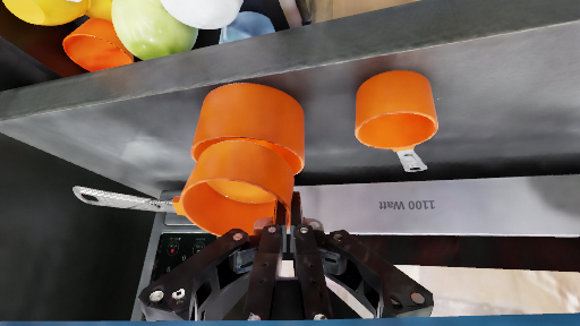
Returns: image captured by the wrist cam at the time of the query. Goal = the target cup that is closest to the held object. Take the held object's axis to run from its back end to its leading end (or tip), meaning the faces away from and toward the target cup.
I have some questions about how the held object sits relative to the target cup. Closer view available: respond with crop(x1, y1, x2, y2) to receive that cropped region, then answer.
crop(140, 60, 340, 260)
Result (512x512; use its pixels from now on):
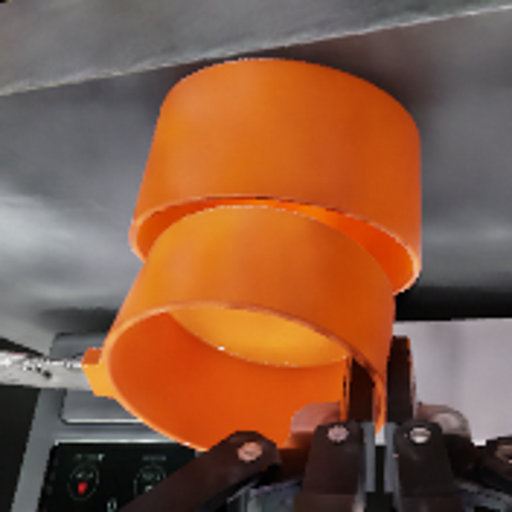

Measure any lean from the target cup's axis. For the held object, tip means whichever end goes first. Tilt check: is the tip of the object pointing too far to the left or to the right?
right

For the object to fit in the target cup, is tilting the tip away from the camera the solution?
No

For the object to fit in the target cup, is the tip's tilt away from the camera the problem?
Yes

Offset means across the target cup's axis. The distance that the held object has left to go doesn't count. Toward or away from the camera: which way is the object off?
Toward the camera

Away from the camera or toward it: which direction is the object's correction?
Away from the camera.

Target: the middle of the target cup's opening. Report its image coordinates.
(276, 261)

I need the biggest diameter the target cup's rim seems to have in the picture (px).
276

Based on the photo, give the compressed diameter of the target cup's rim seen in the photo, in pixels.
103

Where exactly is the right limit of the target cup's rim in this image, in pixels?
(411, 277)

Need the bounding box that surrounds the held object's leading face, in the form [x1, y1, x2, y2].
[148, 202, 394, 364]

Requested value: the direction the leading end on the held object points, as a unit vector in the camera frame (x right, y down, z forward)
[0.10, -0.74, 0.67]

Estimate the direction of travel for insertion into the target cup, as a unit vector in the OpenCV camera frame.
[0.06, -0.92, 0.38]

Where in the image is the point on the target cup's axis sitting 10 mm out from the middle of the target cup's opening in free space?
(273, 292)

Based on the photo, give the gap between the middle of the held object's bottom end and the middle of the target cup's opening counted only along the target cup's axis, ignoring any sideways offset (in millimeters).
15.6

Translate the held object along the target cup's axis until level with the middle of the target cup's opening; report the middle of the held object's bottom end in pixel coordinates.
(277, 242)
